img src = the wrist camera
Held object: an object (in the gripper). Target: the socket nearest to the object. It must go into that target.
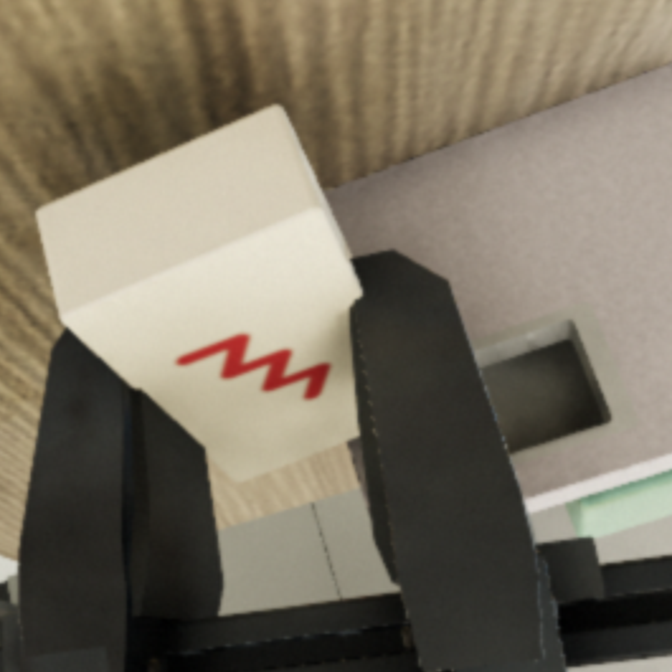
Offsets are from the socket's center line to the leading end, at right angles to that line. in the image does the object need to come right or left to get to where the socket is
right

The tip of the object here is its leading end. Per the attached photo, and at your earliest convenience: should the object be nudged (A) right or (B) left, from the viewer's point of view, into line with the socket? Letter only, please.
A

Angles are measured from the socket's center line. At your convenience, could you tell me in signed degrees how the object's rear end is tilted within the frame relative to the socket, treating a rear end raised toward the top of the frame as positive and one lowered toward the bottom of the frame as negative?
+8°

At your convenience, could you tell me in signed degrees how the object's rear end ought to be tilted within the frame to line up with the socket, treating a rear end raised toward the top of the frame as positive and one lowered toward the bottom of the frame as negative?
-8°

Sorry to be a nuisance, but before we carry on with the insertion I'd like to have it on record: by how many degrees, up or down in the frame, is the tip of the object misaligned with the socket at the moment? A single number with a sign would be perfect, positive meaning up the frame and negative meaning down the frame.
-8°

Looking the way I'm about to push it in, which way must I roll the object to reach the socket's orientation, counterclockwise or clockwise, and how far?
Clockwise, 4°.

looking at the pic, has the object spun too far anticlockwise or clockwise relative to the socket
anticlockwise

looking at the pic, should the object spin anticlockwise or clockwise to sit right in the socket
clockwise

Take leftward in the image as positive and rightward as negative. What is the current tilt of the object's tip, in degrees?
-2°

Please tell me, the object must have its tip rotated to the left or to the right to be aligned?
To the left.

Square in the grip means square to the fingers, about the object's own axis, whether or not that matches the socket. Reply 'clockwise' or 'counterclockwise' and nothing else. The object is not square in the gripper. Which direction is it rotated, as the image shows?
counterclockwise
